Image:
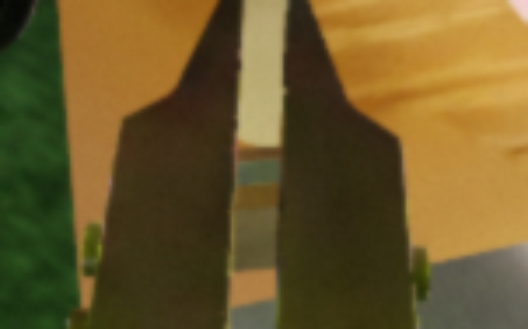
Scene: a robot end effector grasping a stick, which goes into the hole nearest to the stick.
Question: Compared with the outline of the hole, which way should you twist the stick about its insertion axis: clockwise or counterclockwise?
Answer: Twist it counterclockwise.
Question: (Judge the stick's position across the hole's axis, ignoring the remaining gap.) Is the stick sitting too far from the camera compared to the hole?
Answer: Yes
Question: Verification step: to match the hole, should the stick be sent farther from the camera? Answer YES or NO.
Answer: NO
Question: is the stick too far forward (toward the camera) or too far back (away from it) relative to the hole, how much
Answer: too far back, 2 mm
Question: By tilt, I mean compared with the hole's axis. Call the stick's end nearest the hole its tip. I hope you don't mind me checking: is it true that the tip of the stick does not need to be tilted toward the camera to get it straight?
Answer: Yes
